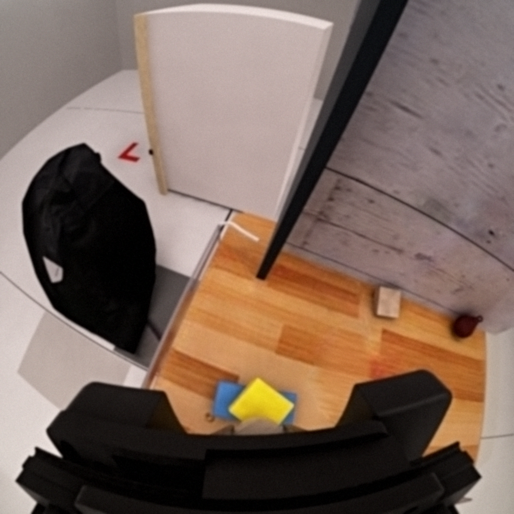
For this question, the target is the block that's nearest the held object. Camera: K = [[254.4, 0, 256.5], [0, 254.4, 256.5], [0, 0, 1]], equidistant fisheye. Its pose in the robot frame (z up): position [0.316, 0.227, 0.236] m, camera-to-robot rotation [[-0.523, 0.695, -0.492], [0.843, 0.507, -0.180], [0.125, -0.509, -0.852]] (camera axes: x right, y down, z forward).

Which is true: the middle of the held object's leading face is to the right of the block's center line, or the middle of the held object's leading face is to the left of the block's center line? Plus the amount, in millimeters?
3.2 mm left

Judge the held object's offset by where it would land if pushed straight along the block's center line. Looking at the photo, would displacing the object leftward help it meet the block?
No

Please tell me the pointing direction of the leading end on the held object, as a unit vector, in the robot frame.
[-0.05, 0.11, -0.99]

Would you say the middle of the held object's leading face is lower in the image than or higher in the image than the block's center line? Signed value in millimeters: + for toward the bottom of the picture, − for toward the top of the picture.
19.8

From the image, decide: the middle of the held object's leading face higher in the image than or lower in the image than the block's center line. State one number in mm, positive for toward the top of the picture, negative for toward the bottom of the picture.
-19.8

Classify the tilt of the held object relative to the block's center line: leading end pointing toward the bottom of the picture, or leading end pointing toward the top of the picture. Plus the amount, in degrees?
Hard to tell from this view: somewhere between 25 deg up and 8 deg down. I'd look again from closer, or from another side.

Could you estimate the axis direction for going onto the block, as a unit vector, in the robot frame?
[0.00, 0.00, -1.00]

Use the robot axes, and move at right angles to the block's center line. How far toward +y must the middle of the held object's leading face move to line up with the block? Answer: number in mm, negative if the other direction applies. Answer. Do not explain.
-7.7

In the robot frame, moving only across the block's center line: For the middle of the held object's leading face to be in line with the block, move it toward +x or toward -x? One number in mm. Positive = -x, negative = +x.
18.5
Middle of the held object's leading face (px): x=258, y=437
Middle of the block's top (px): x=262, y=408
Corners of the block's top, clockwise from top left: x=257, y=377, x=295, y=405, x=267, y=439, x=228, y=410
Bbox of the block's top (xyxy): [228, 377, 295, 439]
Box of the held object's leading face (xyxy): [235, 415, 282, 459]
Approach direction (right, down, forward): [-0.12, 0.51, 0.85]

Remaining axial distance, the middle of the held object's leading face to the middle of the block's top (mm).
Can't tell exactly from nearly end-on: roughly 2 to 21 mm. A side view would settle it.
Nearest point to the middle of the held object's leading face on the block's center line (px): x=263, y=409
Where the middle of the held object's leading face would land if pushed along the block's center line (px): x=257, y=436
